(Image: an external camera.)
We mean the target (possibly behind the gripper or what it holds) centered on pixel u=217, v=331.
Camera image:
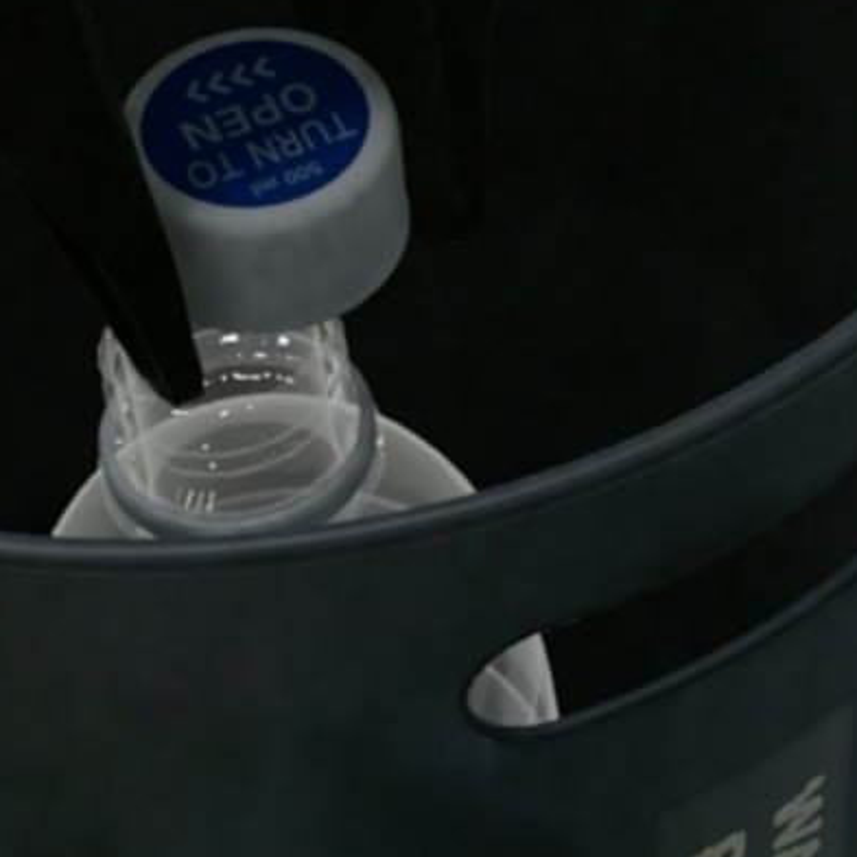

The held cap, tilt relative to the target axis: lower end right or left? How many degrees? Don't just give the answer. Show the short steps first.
Lower end at [267, 226]
10 mm back along its center line: [259, 164]
If it were straight, that would be at [256, 160]
The difference has a component of 2.8 px right
At about 9.34 px/mm, that's 2.8 / 9.34 = 0.3 mm
Its rear end leans asin(0.3 / 10) = 2° that way, so its lower end points left
So: Left, 2 deg
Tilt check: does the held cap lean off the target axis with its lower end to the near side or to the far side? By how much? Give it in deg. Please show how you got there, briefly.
If it were straight, the held cap would be seen about 46° from end-on
It's seen about 42° from end-on
Its rear end leans 46 - 42 = 4° to the near side, so its lower end points to the far side
So: Far side, 4 deg
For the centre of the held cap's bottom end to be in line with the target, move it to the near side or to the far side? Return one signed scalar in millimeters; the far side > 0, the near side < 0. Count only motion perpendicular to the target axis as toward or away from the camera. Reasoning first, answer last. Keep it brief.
Lower end at [267, 226], target at [217, 331]
Gap along the axis ≈ 8.3 mm
Pushed straight on, it lands at [276, 279]
Its miss has a component of 40.8 px to the far side
Scale that way ≈ 6.47 px/mm
Offset = 40.8 / 6.47 = 6.3 mm
So: -6.3
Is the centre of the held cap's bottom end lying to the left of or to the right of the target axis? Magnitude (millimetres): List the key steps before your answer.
Lower end at [267, 226], target at [217, 331]
Gap along the axis ≈ 8.3 mm
Pushed straight on, it lands at [276, 279]
Its miss has a component of 66.8 px right
Scale that way ≈ 9.08 px/mm
Offset = 66.8 / 9.08 = 7.4 mm
So: Right, 7.4 mm
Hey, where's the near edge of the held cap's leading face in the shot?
[286, 333]
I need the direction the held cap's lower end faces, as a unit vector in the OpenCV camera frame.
[0.08, 0.62, 0.78]
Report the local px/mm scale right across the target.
9.1
